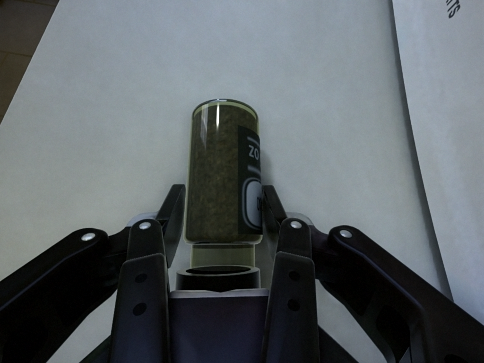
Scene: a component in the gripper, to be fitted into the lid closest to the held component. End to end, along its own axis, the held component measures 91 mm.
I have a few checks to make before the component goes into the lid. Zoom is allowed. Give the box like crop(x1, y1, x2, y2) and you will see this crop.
crop(110, 113, 360, 363)
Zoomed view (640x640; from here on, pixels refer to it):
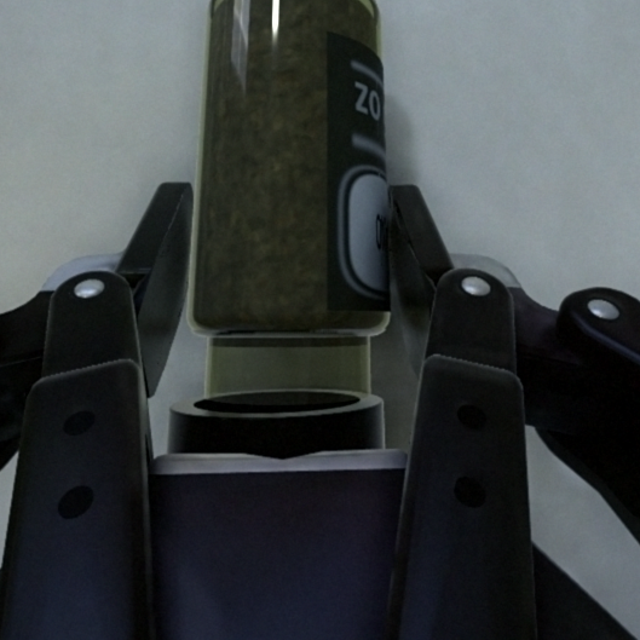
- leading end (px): (288,393)
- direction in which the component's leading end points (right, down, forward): [0.01, 0.96, -0.26]
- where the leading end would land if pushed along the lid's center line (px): (288,401)
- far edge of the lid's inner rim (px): (278,391)
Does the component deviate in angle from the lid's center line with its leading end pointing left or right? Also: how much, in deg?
left, 1 deg
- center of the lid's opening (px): (278,400)
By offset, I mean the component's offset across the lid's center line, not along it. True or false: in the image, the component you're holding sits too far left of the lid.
False
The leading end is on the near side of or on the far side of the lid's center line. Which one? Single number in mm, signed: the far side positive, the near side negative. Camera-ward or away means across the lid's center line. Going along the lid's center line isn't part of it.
-1.7
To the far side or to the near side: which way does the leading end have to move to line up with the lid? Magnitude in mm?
far side, 1.7 mm
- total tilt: 1 deg
